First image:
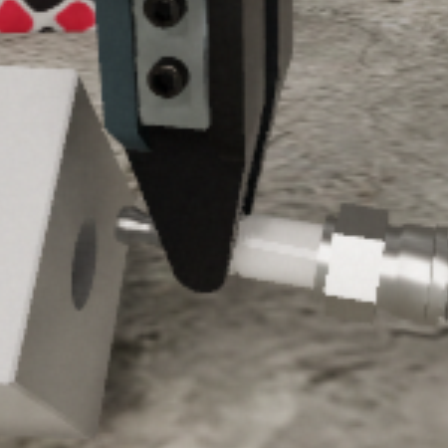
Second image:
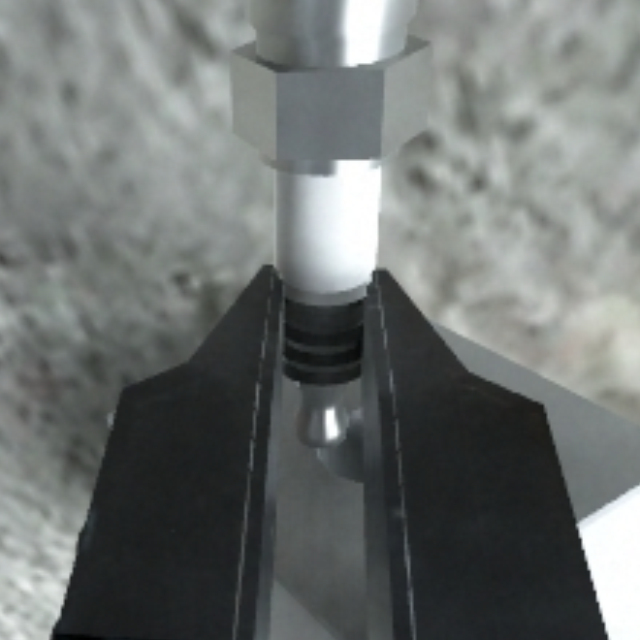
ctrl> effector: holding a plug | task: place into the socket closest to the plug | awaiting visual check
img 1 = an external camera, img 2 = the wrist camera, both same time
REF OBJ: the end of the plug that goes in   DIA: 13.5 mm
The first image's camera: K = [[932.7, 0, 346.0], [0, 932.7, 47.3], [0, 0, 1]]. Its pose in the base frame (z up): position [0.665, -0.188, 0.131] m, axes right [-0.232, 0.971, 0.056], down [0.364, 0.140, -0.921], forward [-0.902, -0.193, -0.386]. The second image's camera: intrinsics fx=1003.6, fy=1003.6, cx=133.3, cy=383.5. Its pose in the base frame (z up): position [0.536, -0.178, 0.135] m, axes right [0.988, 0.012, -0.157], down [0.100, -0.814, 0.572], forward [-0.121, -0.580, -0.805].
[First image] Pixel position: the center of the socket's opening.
(84,262)

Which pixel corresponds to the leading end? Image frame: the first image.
(120,224)

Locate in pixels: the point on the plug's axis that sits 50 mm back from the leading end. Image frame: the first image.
(418,272)

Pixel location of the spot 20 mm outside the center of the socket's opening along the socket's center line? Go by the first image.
(208,269)

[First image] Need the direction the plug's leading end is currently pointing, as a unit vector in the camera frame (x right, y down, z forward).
[-0.99, -0.14, 0.09]

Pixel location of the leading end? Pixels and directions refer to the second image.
(320,434)

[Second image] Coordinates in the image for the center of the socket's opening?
(379,442)

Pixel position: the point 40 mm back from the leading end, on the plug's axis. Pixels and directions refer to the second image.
(328,89)

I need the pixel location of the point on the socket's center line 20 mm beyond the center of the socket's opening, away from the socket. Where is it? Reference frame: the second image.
(366,298)

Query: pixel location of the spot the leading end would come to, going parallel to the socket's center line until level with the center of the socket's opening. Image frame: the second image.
(324,463)

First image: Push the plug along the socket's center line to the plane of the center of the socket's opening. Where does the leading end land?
(94,222)

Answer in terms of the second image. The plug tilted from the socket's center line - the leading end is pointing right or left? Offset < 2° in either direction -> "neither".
left

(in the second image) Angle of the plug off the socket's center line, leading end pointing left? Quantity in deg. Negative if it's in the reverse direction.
7

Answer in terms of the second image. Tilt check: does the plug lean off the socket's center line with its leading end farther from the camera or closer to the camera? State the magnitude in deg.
closer, 2°

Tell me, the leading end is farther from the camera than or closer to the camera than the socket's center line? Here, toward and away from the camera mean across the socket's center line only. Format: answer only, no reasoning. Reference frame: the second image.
closer

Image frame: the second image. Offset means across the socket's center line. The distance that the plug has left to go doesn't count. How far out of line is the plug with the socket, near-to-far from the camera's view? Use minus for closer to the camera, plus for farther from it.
-3 mm
